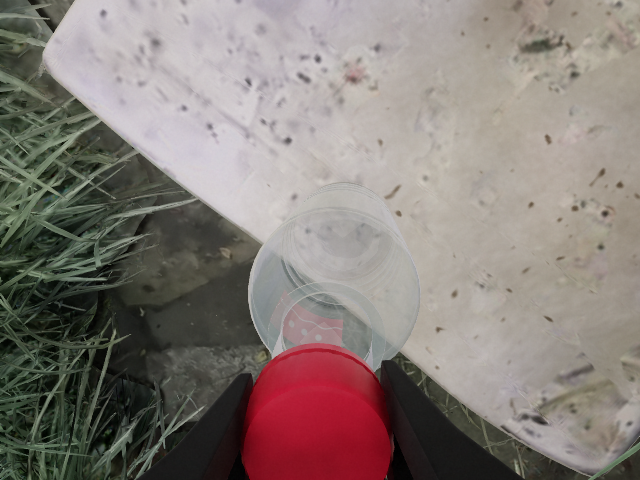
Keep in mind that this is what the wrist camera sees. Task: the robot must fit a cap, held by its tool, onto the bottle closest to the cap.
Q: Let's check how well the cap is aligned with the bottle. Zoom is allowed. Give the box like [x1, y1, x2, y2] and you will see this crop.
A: [190, 250, 420, 480]
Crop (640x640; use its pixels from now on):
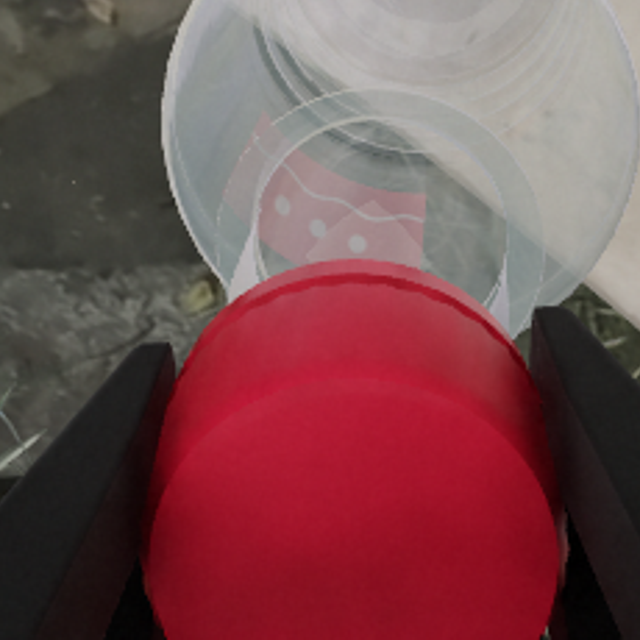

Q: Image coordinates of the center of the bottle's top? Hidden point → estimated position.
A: (366, 323)

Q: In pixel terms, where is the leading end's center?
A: (354, 432)

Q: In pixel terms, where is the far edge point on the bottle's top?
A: (346, 450)

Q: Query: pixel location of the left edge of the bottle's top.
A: (225, 298)

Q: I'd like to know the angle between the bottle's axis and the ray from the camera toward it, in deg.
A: 27°

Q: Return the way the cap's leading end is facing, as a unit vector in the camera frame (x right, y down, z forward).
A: [0.00, -0.19, 0.98]

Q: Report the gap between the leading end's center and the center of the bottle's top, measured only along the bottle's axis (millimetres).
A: 5.1 mm

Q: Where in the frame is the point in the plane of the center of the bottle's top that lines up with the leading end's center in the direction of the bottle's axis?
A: (359, 401)

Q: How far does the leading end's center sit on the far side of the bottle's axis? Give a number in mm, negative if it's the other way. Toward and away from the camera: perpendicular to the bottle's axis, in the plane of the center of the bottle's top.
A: 7.6

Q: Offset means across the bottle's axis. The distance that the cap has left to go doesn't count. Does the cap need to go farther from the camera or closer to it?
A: Closer to the camera, by 7.6 mm.

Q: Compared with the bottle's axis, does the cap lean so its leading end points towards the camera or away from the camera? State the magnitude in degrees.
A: Away, 1°

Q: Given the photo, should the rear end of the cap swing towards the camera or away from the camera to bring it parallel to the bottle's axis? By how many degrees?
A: Away, 1°

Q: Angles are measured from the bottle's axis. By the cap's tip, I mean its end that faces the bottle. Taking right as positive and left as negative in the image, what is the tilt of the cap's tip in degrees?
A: -5°

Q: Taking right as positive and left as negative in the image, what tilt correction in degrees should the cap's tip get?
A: 5°
